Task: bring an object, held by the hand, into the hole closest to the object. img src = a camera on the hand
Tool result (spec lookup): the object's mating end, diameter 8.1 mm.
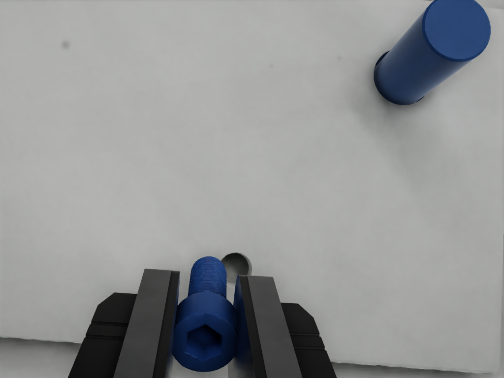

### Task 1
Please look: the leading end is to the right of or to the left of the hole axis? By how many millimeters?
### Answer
6.8 mm left
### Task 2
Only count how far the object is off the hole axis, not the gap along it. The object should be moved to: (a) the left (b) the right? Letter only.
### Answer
b
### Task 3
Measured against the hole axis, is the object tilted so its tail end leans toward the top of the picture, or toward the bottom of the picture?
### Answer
Down
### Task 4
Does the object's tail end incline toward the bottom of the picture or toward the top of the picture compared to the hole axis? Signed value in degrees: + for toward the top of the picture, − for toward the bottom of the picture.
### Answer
-25
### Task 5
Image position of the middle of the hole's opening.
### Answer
[235, 269]
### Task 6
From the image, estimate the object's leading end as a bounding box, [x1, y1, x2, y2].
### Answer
[190, 256, 226, 288]
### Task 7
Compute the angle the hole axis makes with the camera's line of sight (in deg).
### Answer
3
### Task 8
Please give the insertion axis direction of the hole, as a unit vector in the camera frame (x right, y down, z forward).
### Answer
[-0.06, 0.11, 0.99]
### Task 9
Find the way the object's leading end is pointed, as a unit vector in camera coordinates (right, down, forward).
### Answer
[-0.04, -0.31, 0.95]
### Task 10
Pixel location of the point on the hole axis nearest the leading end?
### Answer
[238, 273]
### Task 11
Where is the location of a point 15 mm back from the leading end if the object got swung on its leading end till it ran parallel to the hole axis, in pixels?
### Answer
[207, 275]
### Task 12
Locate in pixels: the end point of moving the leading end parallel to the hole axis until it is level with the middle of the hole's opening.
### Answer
[210, 268]
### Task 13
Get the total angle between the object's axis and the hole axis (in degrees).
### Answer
25
